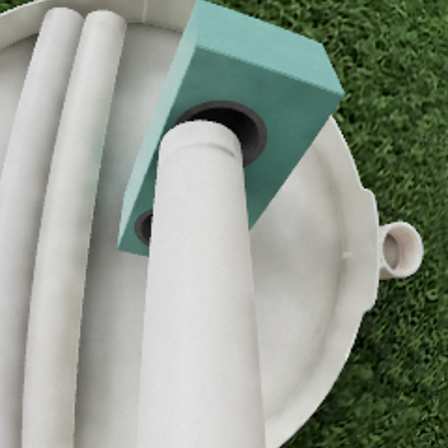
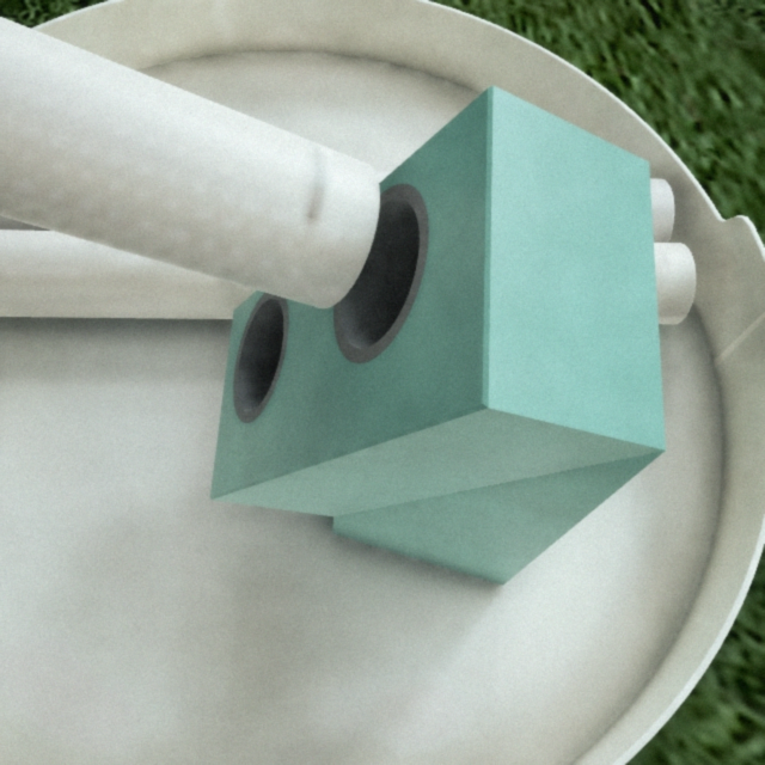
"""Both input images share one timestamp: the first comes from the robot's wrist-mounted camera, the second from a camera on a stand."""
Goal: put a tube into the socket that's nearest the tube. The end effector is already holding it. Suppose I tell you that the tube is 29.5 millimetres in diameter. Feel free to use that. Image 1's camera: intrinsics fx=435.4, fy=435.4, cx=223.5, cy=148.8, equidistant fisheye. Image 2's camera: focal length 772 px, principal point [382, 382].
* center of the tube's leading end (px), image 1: [200, 151]
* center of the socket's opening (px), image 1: [219, 139]
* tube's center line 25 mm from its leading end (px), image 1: [200, 204]
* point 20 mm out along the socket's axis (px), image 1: [221, 177]
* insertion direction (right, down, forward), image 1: [-0.04, -0.67, 0.74]
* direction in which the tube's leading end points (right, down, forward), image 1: [-0.03, -0.67, 0.74]
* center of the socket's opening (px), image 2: [376, 273]
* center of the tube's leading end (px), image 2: [342, 236]
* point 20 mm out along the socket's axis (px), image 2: [283, 244]
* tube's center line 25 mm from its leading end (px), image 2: [222, 195]
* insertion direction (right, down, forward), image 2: [0.85, 0.21, 0.48]
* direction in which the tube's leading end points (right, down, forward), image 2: [0.86, 0.21, 0.47]
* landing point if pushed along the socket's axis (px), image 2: [373, 247]
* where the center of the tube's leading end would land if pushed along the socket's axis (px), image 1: [200, 139]

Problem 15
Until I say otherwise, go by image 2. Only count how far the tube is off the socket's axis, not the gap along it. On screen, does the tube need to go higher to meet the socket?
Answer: No

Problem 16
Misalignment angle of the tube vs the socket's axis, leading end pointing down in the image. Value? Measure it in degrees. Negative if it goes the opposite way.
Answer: 0

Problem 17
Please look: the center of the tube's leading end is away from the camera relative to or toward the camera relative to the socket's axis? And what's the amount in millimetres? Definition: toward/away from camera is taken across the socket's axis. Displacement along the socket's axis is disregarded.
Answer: 5.3 mm away

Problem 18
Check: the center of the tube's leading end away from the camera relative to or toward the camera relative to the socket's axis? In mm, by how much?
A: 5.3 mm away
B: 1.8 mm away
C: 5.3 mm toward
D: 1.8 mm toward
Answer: A
